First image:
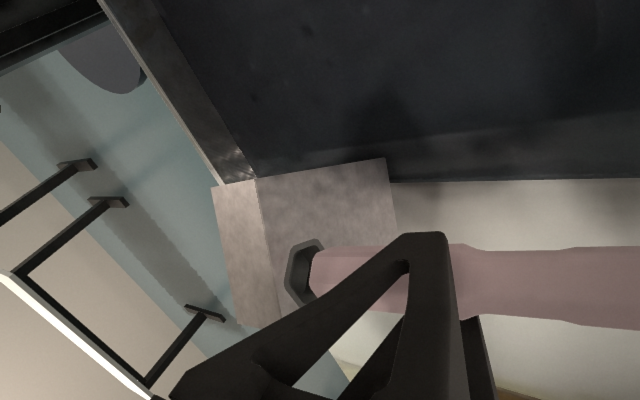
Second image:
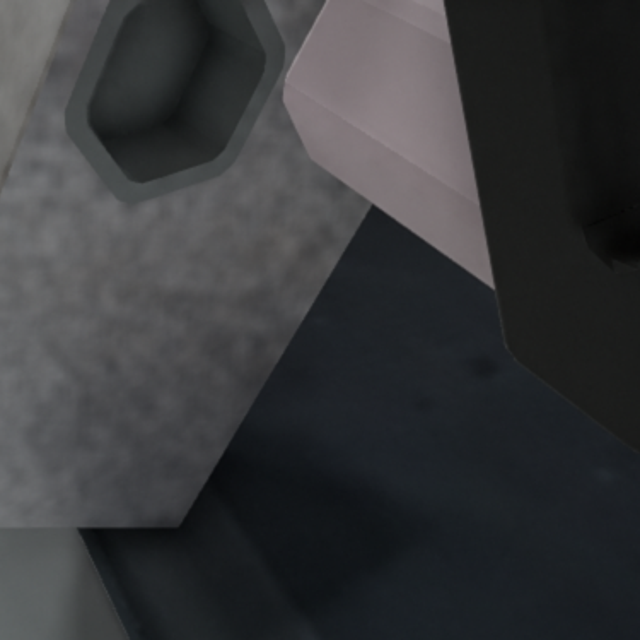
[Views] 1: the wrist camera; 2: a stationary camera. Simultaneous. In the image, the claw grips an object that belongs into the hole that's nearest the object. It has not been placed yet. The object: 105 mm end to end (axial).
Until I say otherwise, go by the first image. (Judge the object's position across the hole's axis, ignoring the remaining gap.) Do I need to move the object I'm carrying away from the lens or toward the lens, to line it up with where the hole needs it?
I need to move it away from the lens.
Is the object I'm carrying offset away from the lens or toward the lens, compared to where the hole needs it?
It's offset toward the lens.
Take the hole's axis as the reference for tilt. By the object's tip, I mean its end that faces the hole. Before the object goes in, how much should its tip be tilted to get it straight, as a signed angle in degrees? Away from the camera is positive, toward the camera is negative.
+2°
